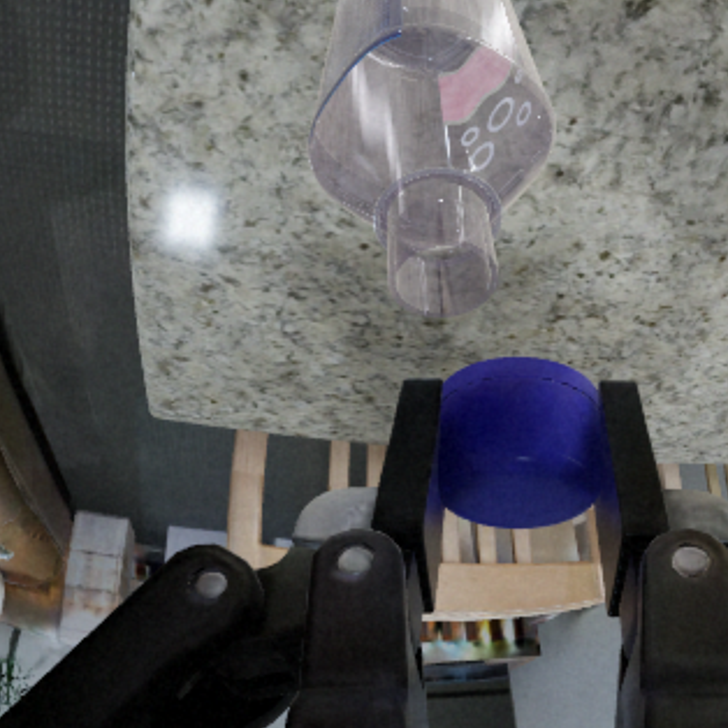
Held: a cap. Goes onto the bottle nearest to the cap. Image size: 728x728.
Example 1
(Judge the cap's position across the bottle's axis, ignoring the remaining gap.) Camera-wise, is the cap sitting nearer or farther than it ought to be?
nearer
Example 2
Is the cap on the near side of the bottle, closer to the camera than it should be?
Yes
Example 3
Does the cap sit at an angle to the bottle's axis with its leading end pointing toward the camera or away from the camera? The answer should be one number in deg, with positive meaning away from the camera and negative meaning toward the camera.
0.6
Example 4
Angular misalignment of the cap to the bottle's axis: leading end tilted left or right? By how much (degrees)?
Right, 8.7°
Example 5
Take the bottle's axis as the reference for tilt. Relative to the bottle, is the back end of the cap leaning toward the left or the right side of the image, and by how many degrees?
Toward the left side, 8.7 degrees
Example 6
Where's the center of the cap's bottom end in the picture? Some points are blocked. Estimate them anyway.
[517, 404]
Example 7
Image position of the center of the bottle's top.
[443, 281]
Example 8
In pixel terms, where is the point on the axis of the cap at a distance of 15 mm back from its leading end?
[517, 477]
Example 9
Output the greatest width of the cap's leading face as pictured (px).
163 px
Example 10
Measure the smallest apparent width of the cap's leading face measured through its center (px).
88 px
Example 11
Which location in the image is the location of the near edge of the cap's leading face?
[514, 355]
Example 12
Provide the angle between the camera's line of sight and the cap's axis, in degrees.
57.3°
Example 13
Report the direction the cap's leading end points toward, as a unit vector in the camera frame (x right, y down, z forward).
[0.00, -0.76, 0.65]
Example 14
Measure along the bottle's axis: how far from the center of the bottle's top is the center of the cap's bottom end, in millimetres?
38.0 mm
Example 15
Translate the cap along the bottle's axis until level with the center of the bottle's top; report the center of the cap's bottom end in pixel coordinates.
[492, 259]
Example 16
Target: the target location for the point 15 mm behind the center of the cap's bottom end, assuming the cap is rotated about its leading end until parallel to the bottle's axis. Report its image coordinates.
[530, 477]
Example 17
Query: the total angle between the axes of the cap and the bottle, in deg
8.7°
